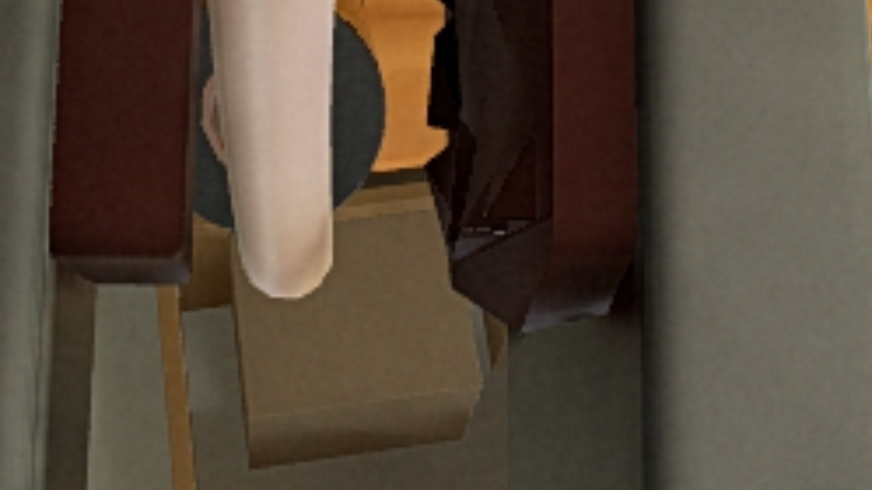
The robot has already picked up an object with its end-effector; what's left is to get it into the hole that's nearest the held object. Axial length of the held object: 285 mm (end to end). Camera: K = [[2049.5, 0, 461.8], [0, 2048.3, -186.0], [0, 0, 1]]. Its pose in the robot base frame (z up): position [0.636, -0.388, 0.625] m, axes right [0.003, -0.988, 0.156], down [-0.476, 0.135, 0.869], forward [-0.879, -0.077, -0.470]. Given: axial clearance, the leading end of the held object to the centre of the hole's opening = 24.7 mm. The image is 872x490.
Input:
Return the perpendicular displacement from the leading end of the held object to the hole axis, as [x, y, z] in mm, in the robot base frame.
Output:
[4.6, 1.3, -7.6]
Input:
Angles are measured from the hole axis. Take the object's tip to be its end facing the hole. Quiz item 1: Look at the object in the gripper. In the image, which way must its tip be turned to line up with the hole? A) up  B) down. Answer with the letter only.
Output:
A
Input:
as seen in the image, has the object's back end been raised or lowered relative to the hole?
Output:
it's been raised.
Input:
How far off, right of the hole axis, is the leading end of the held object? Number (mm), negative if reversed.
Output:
2.5
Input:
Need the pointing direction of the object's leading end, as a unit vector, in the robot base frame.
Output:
[-1.00, 0.05, -0.04]
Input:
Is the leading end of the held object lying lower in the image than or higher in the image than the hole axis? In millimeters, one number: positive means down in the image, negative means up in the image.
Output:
8.6
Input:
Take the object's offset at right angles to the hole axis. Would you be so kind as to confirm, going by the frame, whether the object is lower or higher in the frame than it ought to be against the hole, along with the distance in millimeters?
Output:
Lower, 8.6 mm
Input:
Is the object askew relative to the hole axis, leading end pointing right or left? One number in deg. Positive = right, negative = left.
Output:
1
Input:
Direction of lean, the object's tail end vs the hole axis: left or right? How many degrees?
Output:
Left, 1 degree
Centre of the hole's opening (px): (263, 113)
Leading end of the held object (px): (286, 252)
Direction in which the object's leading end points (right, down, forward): [-0.06, 0.45, 0.89]
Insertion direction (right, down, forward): [-0.08, -0.04, 1.00]
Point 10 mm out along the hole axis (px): (262, 131)
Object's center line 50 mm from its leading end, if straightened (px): (285, 433)
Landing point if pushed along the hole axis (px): (287, 193)
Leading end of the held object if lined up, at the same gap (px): (260, 162)
